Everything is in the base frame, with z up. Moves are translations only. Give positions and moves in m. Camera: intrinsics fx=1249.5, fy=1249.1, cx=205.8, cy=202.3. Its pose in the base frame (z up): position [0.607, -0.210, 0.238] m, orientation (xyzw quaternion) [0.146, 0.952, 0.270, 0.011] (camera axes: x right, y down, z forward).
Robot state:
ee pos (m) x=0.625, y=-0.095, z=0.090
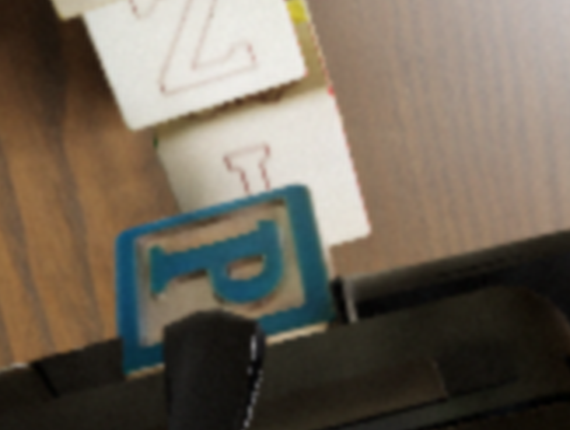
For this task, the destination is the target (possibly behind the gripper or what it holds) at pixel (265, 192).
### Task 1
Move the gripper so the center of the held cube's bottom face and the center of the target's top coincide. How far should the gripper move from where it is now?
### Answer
x=-0.007, y=-0.001, z=-0.020
